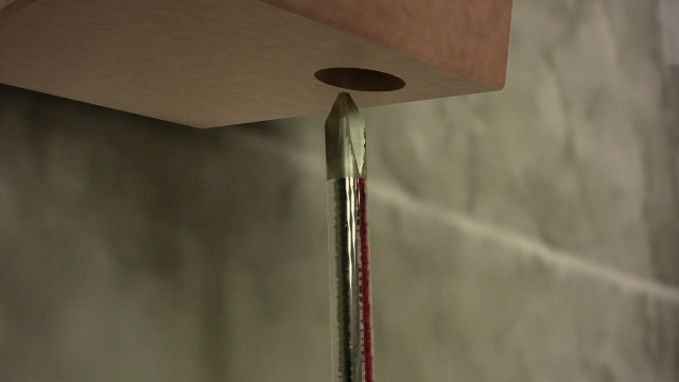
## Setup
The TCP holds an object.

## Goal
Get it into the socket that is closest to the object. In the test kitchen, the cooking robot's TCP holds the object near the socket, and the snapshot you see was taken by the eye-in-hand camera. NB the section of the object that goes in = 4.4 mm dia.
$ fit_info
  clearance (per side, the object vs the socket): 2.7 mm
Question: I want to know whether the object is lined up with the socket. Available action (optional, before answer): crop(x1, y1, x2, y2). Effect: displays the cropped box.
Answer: crop(200, 40, 510, 350)
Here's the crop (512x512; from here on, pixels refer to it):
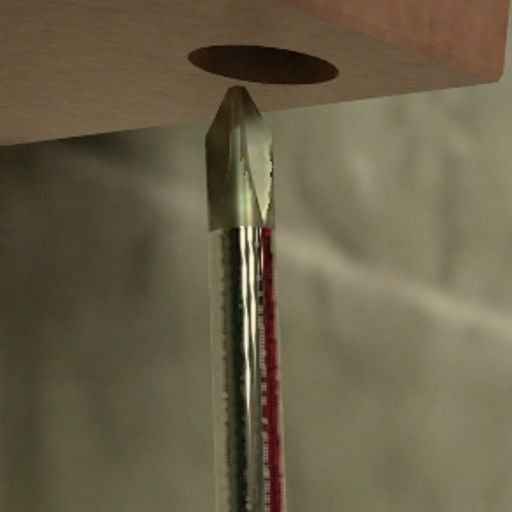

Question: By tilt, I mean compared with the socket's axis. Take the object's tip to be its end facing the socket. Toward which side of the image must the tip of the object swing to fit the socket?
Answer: Right

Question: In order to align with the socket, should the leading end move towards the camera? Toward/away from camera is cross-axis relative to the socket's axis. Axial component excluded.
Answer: yes

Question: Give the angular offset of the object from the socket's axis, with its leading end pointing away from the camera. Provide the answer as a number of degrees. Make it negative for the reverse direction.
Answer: +3

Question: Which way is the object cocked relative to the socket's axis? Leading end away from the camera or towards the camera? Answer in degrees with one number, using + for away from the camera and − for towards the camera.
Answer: +3
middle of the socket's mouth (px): [263, 65]
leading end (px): [237, 87]
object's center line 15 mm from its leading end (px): [244, 313]
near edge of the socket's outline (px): [266, 46]
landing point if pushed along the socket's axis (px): [238, 70]
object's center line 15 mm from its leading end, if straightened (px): [211, 313]
